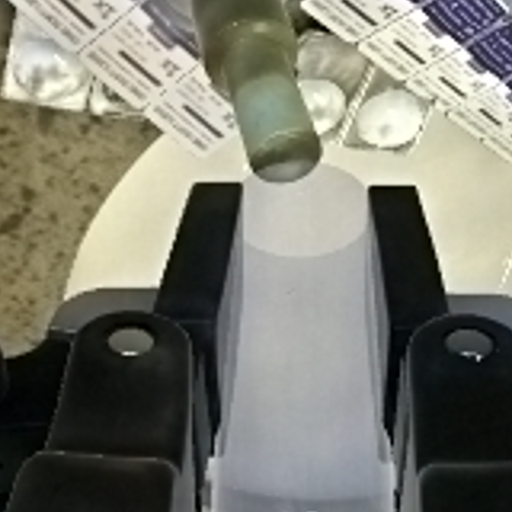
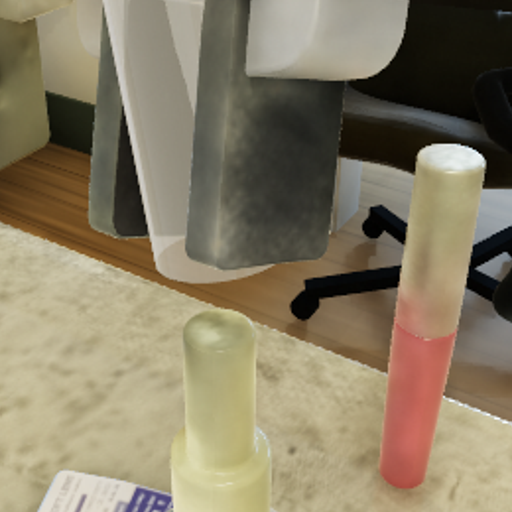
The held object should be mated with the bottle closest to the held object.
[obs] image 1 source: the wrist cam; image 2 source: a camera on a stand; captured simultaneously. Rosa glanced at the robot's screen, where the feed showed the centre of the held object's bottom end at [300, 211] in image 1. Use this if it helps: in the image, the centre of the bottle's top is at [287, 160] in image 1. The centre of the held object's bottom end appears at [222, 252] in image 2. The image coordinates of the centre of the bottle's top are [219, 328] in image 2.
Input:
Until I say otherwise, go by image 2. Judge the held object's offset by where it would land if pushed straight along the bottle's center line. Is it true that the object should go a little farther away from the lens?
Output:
No
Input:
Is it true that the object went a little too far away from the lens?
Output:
Yes
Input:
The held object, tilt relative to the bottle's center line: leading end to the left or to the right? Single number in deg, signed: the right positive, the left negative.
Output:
9
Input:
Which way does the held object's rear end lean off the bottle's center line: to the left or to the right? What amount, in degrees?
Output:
9° left
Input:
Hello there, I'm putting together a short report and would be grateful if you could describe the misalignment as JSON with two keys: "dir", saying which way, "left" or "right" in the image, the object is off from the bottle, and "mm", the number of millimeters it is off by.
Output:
{"dir": "right", "mm": 1}
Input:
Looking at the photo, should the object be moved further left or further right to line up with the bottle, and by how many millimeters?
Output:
Further left, 1 mm
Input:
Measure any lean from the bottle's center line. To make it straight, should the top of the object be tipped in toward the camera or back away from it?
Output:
It should be tipped 10 degrees in toward the camera.
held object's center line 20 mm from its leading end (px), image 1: [301, 318]
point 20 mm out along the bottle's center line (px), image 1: [319, 250]
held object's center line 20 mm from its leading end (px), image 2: [202, 130]
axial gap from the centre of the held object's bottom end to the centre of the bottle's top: 13 mm
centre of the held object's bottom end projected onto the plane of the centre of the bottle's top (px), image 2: [223, 320]
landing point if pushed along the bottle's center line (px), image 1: [280, 153]
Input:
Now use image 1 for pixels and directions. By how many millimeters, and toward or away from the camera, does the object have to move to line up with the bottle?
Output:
2 mm away from the camera.
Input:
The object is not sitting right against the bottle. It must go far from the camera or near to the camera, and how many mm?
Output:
Far from the camera, by 2 mm.
